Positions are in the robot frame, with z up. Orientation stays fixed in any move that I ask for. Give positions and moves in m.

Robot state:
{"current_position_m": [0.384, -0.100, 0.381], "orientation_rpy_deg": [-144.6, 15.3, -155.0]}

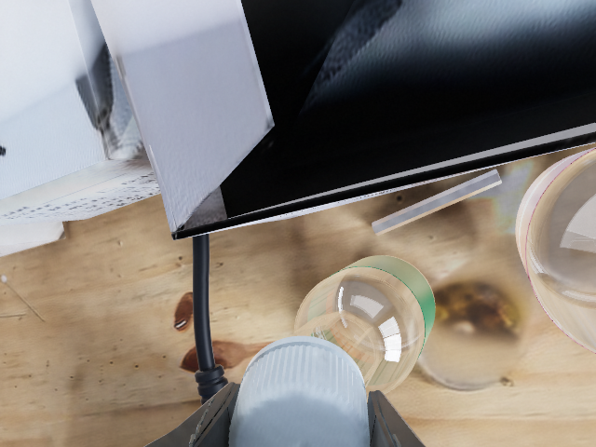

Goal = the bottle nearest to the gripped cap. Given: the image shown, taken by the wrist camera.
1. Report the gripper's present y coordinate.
-0.100 m
